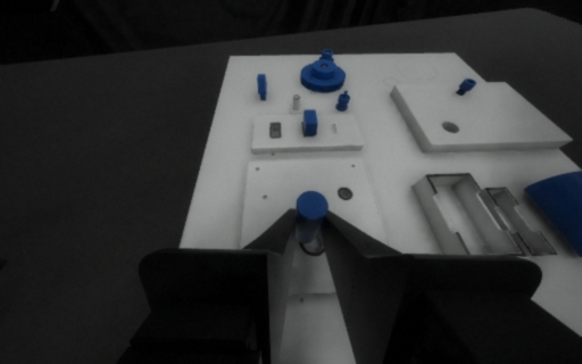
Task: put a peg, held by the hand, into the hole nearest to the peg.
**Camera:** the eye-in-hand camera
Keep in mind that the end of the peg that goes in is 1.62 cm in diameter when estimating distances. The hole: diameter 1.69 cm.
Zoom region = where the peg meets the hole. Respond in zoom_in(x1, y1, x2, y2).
zoom_in(240, 190, 360, 310)
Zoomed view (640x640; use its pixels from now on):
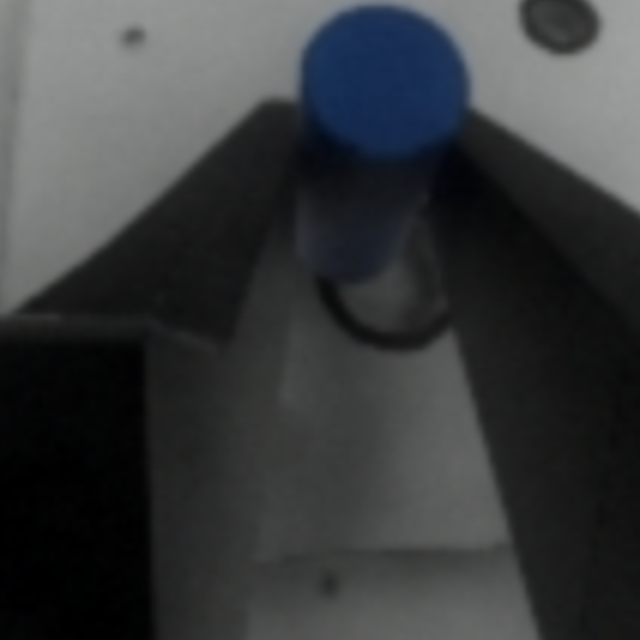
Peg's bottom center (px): (346, 225)
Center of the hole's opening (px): (392, 268)
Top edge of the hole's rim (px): (388, 207)
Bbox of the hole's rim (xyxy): [331, 208, 453, 333]
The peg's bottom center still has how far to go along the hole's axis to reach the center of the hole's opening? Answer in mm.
Can't tell exactly from nearly end-on: roughly 0 to 10 mm. A side view would help.
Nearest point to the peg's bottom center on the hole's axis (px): (395, 262)
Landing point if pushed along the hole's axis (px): (345, 231)
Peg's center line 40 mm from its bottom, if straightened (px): (376, 122)
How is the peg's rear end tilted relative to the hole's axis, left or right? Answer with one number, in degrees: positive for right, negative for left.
0
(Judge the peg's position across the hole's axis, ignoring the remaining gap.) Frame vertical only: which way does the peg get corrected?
Toward the bottom
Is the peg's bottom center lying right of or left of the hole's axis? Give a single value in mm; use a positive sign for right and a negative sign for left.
-6.4
